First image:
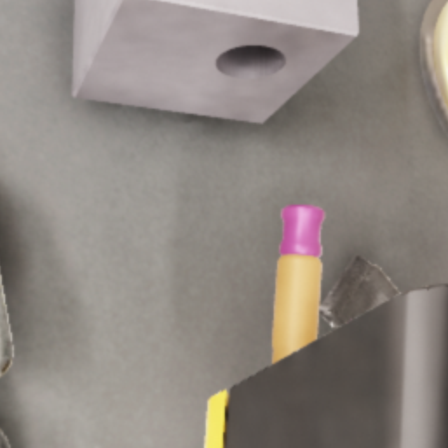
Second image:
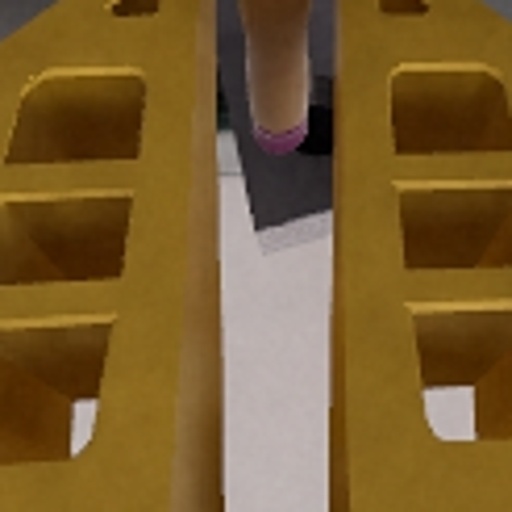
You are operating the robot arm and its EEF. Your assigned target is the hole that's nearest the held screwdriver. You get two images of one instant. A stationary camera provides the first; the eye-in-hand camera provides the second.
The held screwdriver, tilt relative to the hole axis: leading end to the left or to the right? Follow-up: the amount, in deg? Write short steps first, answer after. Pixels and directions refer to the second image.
Leading end at [280, 127]
30 mm back along its center line: [276, 48]
If it were straight, that would be at [276, 84]
The difference has a component of 1.9 px to the left
At about 8.24 px/mm, that's 1.9 / 8.24 = 0.2 mm
Its back end leans asin(0.2 / 30) = 0° that way
So: 0°
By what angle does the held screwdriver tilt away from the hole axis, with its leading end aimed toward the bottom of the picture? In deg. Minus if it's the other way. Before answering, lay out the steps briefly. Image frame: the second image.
Leading end at [280, 127]
30 mm back along its center line: [276, 48]
If it were straight, that would be at [276, 84]
The difference has a component of 37.1 px toward the top of the picture
At about 8.25 px/mm, that's 37.1 / 8.25 = 4.5 mm
Its back end leans asin(4.5 / 30) = 9° that way, so its leading end points toward the bottom of the picture
So: +9
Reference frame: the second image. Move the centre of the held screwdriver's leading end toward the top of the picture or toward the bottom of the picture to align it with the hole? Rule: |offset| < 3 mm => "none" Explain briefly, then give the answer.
Leading end at [280, 127], hole at [317, 115]
Gap along the axis ≈ 30.0 mm
Pushed straight in, it lands at [282, 158]
Its miss has a component of 44.3 px toward the bottom of the picture
Scale that way ≈ 6.06 px/mm
Offset = 44.3 / 6.06 = 7.3 mm
So: up
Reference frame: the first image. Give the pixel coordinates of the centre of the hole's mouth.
[250, 62]
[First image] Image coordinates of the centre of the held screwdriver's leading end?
[303, 208]
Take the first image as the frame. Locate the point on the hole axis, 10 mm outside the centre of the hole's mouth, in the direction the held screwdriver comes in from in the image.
[251, 111]
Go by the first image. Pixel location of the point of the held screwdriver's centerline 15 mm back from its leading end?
[297, 290]
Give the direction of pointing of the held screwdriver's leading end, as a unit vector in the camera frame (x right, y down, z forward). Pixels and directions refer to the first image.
[0.08, -0.99, 0.08]
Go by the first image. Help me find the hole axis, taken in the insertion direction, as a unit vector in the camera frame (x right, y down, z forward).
[0.00, -0.98, 0.21]
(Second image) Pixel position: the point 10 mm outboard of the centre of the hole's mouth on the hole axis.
[318, 103]
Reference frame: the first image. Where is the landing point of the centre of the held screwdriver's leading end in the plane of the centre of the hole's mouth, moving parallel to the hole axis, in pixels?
[298, 55]
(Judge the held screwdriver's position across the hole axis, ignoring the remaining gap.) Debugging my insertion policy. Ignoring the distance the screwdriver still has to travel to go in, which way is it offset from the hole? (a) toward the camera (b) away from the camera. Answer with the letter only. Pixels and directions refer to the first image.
a
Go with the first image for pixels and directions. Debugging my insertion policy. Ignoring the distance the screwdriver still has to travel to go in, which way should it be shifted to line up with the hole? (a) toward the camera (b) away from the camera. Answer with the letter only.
b
